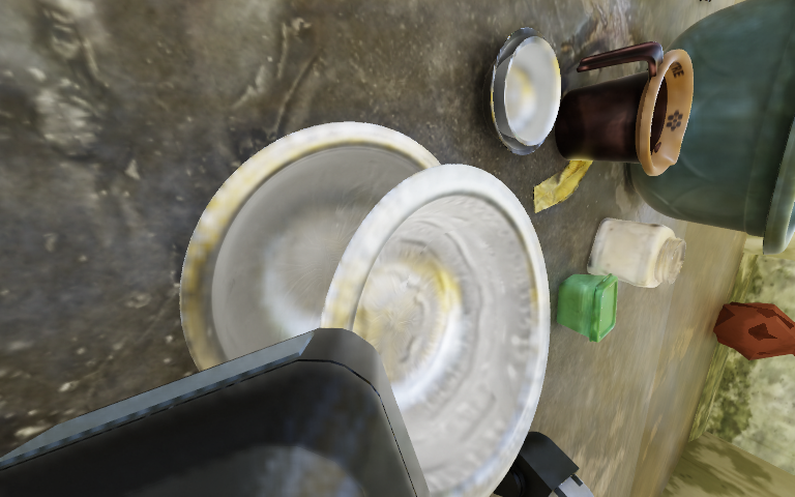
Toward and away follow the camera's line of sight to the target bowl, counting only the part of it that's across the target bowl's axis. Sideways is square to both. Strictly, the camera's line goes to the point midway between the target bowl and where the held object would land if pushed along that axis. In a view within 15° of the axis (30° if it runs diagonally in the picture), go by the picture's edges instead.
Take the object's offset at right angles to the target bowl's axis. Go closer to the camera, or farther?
Closer.

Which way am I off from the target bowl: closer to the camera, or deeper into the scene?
Deeper into the scene.

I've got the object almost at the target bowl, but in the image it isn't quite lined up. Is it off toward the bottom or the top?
bottom

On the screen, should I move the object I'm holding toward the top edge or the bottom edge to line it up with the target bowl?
top

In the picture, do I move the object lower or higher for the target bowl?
Move it higher in the picture.

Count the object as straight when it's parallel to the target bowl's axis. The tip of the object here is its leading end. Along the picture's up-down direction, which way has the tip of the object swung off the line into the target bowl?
Downward
